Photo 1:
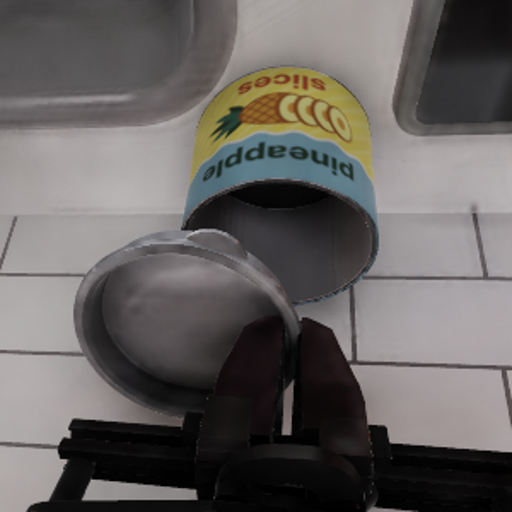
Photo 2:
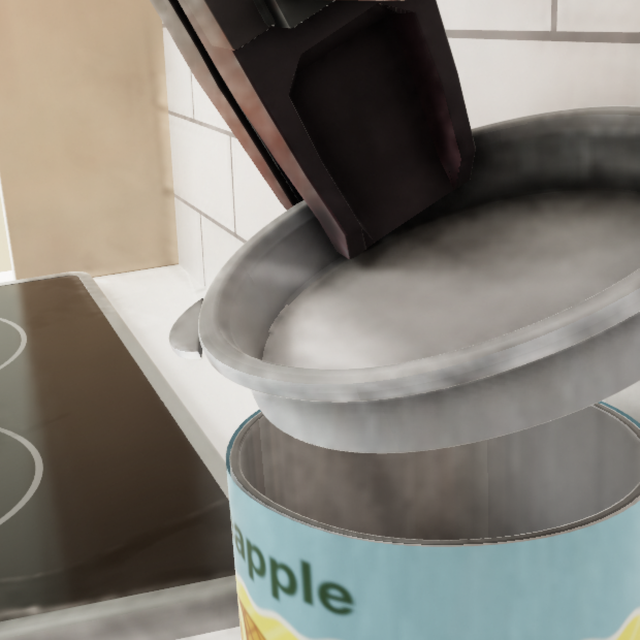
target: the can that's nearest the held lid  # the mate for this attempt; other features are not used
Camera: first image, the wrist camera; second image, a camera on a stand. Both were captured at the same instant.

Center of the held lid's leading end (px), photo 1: [192, 318]
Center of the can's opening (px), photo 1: [275, 252]
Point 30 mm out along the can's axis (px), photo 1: [271, 331]
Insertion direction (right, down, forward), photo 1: [0.10, -0.87, 0.47]
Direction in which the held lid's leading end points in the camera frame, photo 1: [0.17, -0.66, 0.73]
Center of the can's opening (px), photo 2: [431, 444]
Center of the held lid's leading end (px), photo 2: [471, 310]
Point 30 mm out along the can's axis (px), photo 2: [426, 259]
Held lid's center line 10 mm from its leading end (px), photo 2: [447, 242]
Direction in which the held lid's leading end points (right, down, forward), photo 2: [0.42, 0.84, 0.35]
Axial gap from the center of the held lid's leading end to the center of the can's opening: 29.4 mm
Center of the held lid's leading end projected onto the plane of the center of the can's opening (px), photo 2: [474, 517]
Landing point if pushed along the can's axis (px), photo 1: [202, 241]
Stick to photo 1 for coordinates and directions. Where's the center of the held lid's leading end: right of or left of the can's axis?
Left
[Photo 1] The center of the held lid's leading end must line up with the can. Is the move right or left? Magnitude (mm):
23.9 mm right
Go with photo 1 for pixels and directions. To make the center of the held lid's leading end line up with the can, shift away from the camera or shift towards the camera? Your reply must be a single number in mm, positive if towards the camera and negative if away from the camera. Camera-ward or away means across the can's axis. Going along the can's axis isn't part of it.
-2.6
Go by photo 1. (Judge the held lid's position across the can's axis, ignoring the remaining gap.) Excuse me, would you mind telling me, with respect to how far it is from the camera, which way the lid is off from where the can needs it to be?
Too near the camera
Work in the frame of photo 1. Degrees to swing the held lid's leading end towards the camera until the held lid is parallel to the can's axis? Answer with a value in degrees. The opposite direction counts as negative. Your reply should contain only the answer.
18.9
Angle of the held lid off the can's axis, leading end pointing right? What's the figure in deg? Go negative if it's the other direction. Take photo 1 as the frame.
4.6
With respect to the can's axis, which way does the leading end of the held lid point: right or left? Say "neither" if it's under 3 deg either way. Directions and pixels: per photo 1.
Right
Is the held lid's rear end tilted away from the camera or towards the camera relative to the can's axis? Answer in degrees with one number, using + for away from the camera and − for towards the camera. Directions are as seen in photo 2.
-11.2
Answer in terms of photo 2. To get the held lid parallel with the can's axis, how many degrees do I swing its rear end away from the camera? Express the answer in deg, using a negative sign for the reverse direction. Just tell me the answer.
11.2
